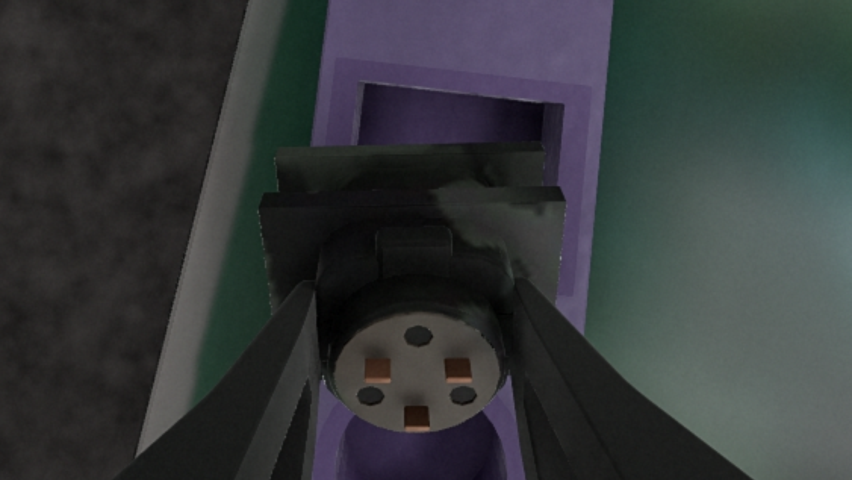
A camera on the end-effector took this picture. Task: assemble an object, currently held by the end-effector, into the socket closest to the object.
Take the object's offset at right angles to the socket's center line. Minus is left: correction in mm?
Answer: 10.9 mm
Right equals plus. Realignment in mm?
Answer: 10.9 mm
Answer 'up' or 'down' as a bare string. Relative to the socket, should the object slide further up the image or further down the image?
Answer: up
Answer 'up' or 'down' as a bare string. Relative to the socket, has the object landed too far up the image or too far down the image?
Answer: down
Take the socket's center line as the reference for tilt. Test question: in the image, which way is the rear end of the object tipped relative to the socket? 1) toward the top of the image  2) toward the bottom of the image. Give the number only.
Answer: 2
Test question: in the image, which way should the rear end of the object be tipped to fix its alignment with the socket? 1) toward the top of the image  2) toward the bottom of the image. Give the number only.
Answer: 1
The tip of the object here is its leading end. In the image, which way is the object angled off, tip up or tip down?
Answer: Tip up
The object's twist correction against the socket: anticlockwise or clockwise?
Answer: The twist correction is clockwise.
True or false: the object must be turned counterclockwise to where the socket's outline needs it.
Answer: False
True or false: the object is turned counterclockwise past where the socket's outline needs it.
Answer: True
